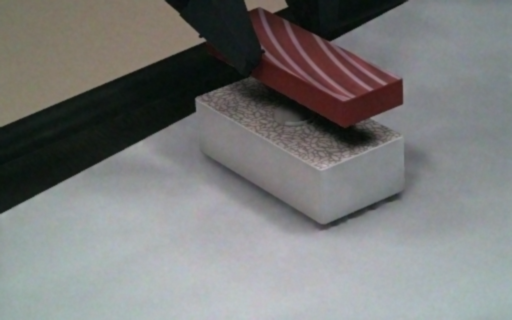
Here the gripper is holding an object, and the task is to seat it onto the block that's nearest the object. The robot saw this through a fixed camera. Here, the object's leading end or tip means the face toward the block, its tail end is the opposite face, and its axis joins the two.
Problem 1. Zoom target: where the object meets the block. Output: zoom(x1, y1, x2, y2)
zoom(170, 0, 430, 260)
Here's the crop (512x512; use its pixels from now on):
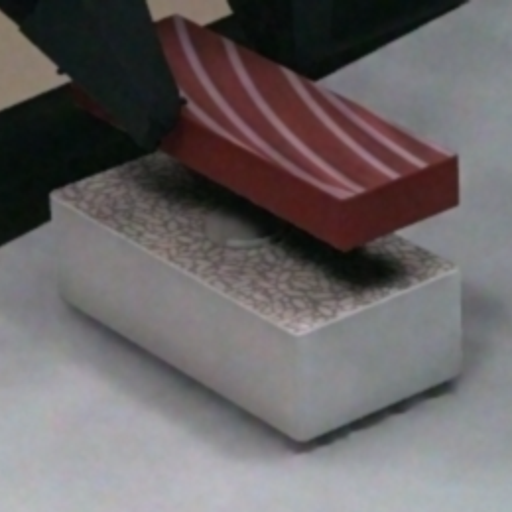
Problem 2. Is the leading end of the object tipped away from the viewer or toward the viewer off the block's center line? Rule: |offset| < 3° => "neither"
neither
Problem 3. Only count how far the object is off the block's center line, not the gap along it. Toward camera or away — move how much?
2.6 mm toward the camera.
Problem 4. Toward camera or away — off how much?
2.6 mm away from the camera.
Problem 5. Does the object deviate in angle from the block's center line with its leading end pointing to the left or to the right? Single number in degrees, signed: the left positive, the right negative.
0
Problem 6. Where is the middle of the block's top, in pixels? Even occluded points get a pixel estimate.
[247, 220]
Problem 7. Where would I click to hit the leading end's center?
[259, 153]
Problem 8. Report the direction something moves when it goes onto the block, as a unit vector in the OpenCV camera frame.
[0.05, 0.88, 0.47]
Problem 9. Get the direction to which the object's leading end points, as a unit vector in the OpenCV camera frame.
[0.06, 0.87, 0.49]
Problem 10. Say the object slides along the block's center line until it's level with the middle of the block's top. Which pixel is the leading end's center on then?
[262, 213]
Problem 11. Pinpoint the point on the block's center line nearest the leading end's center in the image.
[244, 160]
